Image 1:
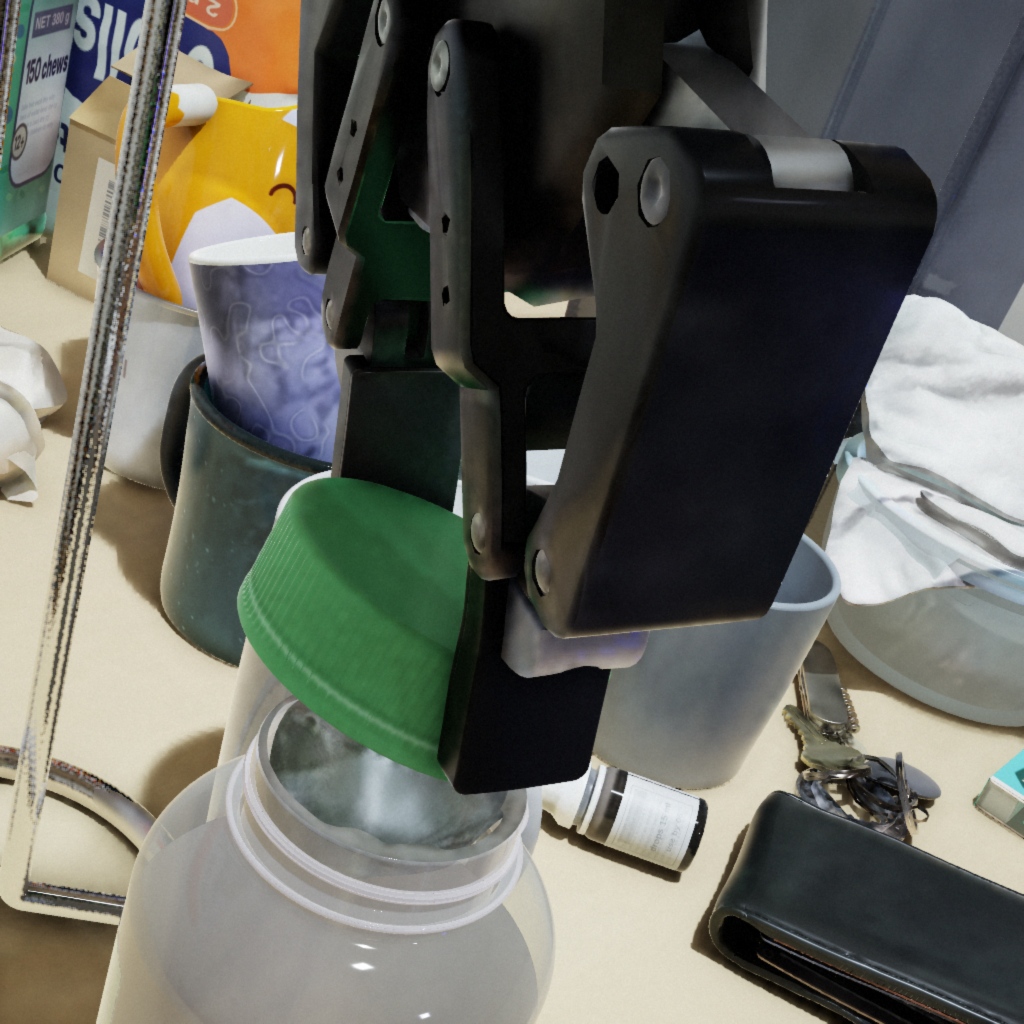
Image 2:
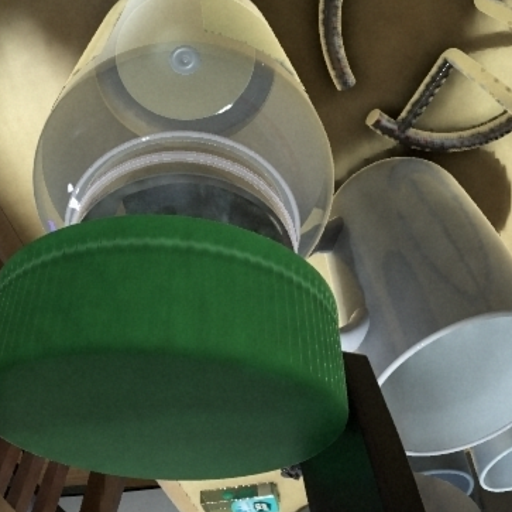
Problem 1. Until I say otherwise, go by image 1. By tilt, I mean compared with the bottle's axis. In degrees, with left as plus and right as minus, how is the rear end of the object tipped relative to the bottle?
-12°
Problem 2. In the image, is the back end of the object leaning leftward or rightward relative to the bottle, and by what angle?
Rightward, 12°
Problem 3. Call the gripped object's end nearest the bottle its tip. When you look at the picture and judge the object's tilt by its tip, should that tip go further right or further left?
The tip should go further right.
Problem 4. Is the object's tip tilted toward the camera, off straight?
Yes.
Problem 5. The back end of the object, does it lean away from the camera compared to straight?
Yes
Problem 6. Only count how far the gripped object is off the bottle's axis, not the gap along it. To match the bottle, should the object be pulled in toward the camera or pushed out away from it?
Pushed out
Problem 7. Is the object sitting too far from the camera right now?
No
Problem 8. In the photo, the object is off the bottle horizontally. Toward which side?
The left side
